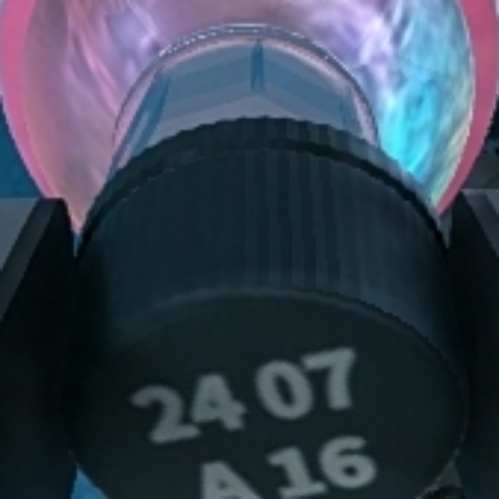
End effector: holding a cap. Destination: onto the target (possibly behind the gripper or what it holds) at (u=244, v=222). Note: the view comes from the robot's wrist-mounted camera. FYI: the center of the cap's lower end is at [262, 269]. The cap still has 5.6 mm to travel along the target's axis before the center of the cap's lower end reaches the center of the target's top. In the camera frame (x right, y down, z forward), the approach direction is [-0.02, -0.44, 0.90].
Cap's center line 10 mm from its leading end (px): [264, 353]
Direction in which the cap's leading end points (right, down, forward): [-0.03, -0.68, 0.73]
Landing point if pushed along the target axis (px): [262, 243]
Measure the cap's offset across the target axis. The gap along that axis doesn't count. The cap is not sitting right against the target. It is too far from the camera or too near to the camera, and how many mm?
Too far from the camera, by 2.0 mm.
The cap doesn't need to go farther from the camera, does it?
No, it doesn't.
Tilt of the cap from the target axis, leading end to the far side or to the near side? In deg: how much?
17 deg to the near side
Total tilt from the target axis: 17 deg
